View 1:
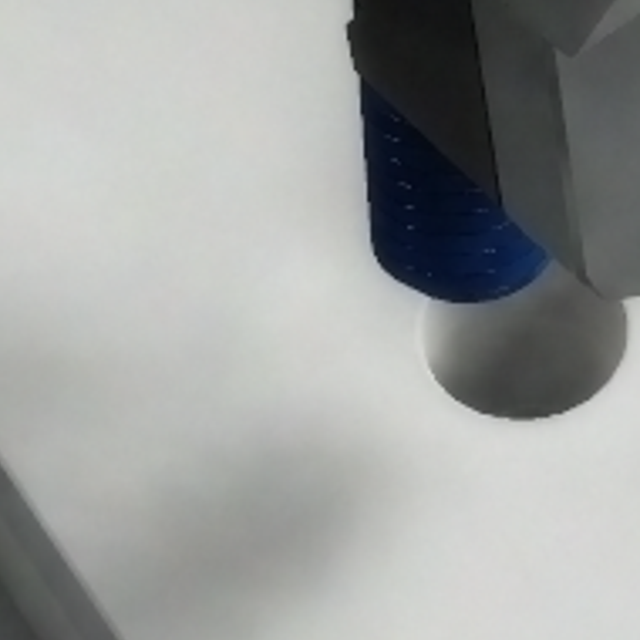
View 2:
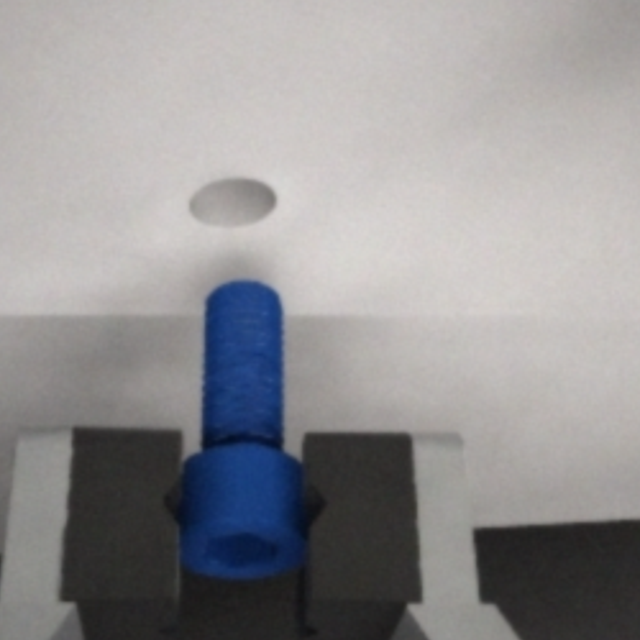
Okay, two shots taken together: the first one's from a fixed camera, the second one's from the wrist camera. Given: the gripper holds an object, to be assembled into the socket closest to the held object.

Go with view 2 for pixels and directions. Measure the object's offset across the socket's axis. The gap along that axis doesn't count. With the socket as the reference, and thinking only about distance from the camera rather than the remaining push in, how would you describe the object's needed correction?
Closer to the camera

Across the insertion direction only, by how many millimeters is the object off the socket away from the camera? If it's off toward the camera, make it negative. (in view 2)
+3.0 mm

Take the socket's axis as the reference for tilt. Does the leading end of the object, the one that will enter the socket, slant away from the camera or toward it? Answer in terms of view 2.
away

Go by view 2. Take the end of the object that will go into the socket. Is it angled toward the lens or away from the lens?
Away from the lens

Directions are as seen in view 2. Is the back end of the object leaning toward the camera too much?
Yes

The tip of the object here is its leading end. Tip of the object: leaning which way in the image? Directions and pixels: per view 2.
Right
